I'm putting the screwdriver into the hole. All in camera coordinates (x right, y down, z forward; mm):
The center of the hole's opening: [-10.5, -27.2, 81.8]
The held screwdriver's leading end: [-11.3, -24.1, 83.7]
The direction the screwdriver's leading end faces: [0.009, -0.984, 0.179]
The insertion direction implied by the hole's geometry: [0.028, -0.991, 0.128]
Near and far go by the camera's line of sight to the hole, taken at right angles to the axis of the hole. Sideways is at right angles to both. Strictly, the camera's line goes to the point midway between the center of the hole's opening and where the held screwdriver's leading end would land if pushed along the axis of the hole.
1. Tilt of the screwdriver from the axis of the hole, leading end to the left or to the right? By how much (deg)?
0.6 deg left
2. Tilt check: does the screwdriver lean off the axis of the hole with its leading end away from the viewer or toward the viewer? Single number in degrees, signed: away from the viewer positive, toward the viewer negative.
3.1
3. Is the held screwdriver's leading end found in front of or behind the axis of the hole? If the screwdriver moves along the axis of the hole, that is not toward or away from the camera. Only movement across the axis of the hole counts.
behind
